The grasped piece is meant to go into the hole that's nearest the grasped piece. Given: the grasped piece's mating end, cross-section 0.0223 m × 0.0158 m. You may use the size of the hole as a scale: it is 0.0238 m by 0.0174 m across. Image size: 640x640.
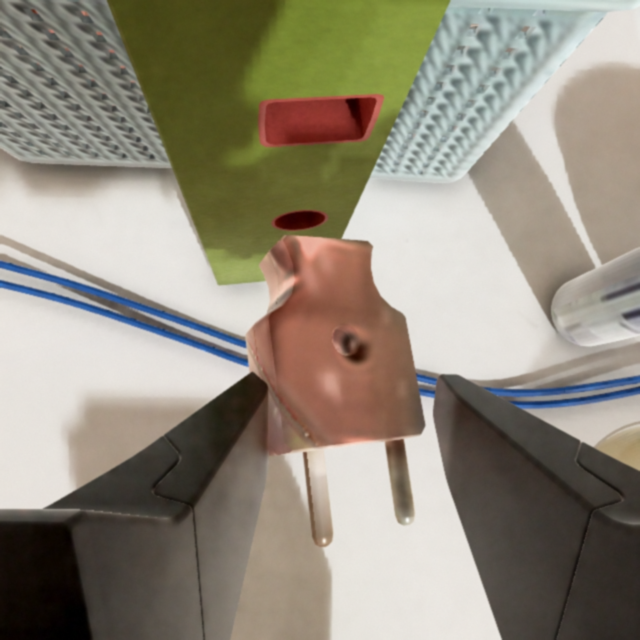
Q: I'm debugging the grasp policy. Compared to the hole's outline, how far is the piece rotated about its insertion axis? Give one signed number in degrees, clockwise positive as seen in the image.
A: 20°

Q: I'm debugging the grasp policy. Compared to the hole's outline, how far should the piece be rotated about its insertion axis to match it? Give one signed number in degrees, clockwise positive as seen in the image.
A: -20°

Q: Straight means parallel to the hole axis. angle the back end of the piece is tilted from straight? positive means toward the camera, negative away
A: +7°

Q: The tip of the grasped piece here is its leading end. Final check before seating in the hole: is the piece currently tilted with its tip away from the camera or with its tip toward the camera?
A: It is tilted with its tip 7° away from the camera.

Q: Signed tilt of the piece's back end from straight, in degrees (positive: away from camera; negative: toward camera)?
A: -7°

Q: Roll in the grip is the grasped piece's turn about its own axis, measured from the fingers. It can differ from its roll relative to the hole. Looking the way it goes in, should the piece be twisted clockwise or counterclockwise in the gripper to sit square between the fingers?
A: It should be twisted counterclockwise in the gripper.

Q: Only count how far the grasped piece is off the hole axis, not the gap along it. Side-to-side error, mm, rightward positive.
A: -4.5 mm

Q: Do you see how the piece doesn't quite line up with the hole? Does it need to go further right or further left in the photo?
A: It needs to go further right.

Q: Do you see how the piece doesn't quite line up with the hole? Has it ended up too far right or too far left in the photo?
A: It's ended up too far left.

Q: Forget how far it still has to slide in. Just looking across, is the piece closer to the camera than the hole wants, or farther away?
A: farther away

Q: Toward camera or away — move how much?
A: 3.1 mm toward the camera.

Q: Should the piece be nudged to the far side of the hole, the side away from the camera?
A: No
